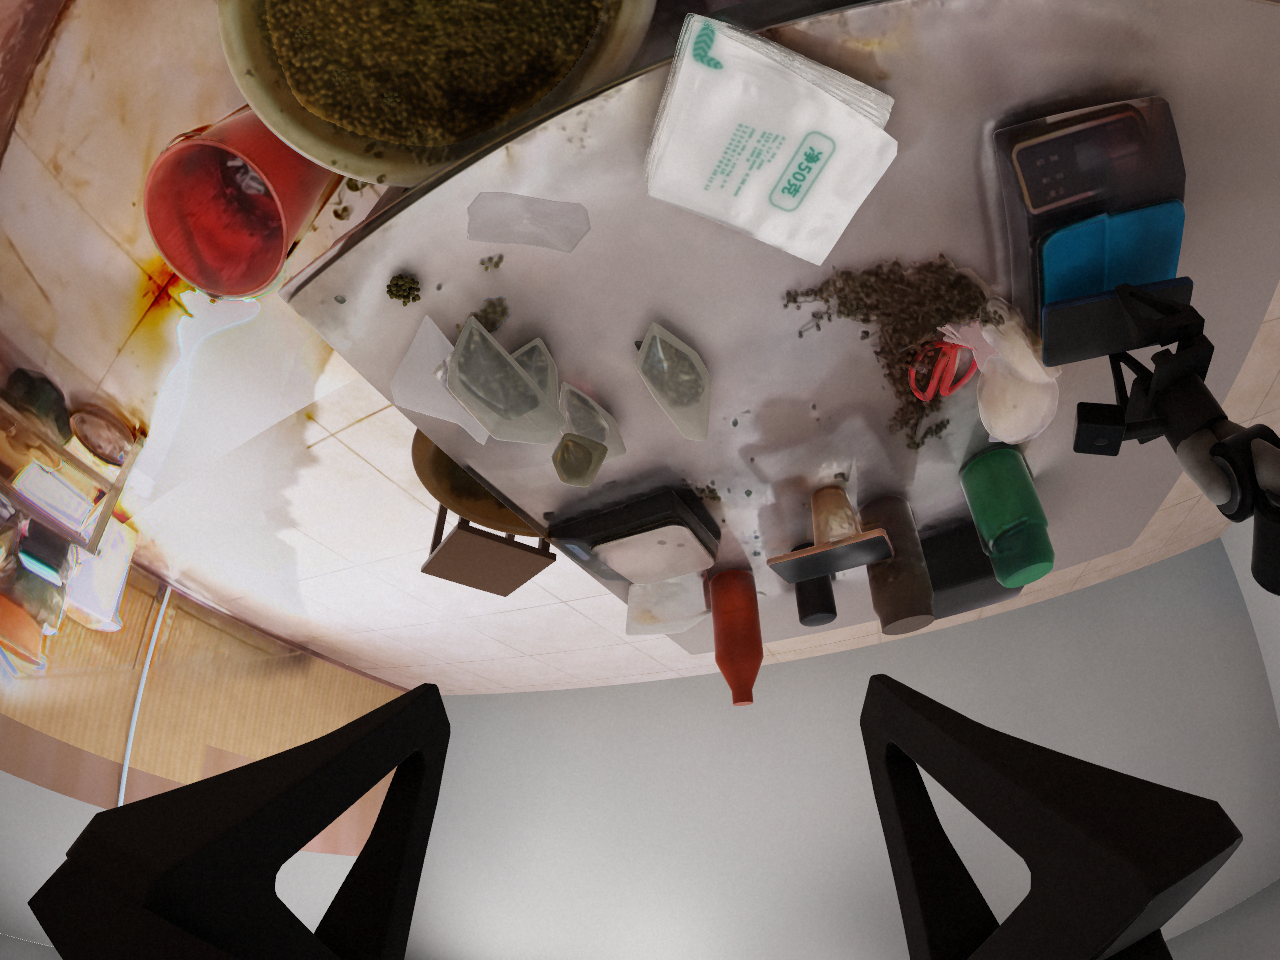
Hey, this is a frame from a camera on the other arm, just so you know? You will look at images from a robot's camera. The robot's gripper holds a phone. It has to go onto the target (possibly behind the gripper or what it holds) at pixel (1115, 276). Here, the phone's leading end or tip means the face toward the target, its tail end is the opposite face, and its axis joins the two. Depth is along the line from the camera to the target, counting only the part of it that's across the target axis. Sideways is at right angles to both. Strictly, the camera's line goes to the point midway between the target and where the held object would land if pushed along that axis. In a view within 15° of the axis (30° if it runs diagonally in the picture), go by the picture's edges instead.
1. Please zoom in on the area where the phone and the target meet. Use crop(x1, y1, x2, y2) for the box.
crop(930, 150, 1210, 430)
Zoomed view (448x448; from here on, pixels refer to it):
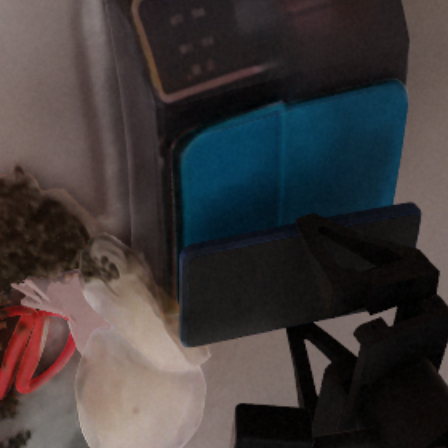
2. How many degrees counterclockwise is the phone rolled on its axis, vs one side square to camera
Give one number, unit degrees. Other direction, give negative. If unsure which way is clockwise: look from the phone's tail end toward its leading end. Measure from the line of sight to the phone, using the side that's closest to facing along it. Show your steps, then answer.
Across its leading end, its midline runs from (178, 294) to (408, 248)
Square to the camera, that would run from (194, 342) to (402, 194)
So it's rolled about 31° clockwise
Answer: -31
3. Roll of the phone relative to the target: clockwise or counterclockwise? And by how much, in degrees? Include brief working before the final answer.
Across its leading end, its midline runs from (178, 294) to (408, 248)
Matched to the target, that would run from (178, 295) to (408, 248)
So it's rolled about 0°
Answer: 0°
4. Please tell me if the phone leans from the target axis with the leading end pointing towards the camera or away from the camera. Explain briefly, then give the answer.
Leading end at (299, 269)
10 mm back along its center line: (306, 281)
If it were straight, that would be at (308, 281)
The difference has a component of 1.1 px towards the camera
At about 0.94 px/mm, that's 1.1 / 0.94 = 1.2 mm
Its tail end leans asin(1.2 / 10) = 7° that way, so its leading end points away from the camera
Answer: away
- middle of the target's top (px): (297, 203)
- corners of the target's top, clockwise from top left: (176, 143), (413, 74), (384, 252), (176, 324)
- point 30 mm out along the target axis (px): (324, 236)
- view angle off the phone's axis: 50°
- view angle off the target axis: 54°
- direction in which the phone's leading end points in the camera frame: [0.13, -0.83, 0.55]
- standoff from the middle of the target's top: 29.2 mm
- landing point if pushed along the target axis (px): (274, 237)
